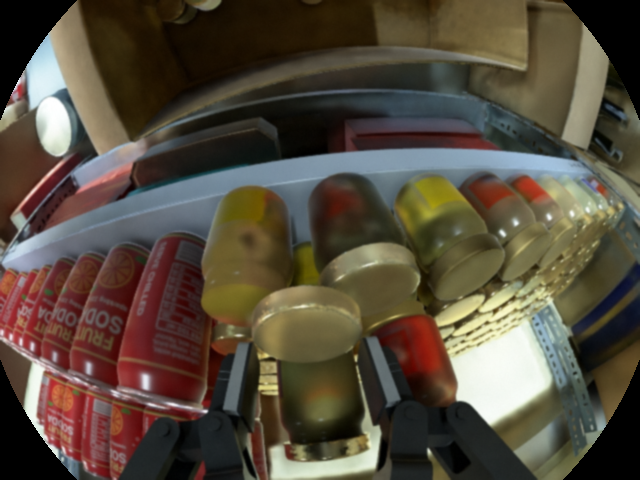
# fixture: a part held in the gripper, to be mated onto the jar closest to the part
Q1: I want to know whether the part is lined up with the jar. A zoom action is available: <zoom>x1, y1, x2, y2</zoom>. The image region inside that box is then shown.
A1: <zoom>130, 140, 430, 440</zoom>
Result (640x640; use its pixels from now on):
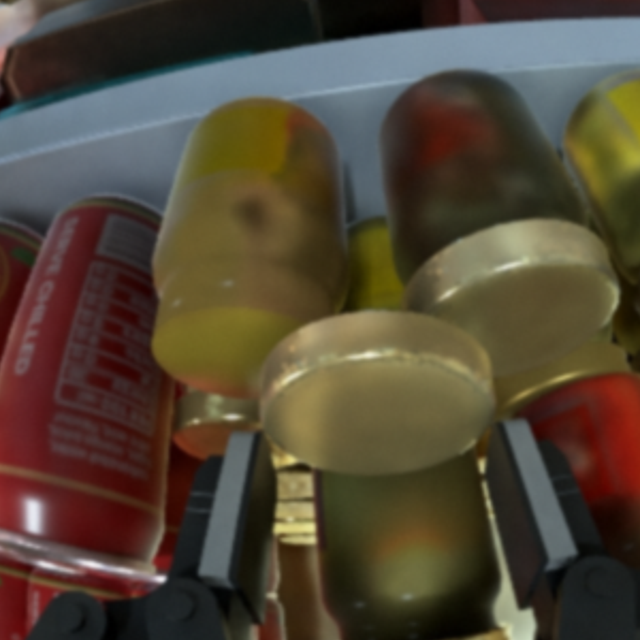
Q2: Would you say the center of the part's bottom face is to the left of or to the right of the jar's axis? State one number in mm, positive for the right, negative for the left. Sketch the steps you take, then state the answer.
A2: Leading end at [376, 387], jar at [244, 361]
Gap along the axis ≈ 7.8 mm
Pushed straight on, it lands at [373, 357]
Its miss has a component of 129.2 px to the right
Scale that way ≈ 4.39 px/mm
Offset = 129.2 / 4.39 = 29.4 mm
Final answer: +29.4
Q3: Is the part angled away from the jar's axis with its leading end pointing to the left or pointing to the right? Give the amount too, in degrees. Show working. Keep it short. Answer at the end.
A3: Leading end at [376, 387]
10 mm back along its center line: [378, 426]
If it were straight, that would be at [381, 429]
The difference has a component of 3.5 px to the left
At about 4.74 px/mm, that's 3.5 / 4.74 = 0.7 mm
Its back end leans asin(0.7 / 10) = 4° that way, so its leading end points to the right
Final answer: 4° right
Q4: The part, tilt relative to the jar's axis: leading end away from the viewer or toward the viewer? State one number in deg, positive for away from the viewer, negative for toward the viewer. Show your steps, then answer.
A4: If it were straight, the part would be seen about 65° from end-on
It's seen about 55° from end-on
Its back end leans 65 - 55 = 10° toward the viewer, so its leading end points away from the viewer
Final answer: +10
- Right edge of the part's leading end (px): [488, 386]
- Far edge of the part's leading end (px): [367, 442]
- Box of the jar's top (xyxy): [151, 307, 339, 399]
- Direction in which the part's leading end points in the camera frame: [-0.08, -0.57, 0.81]
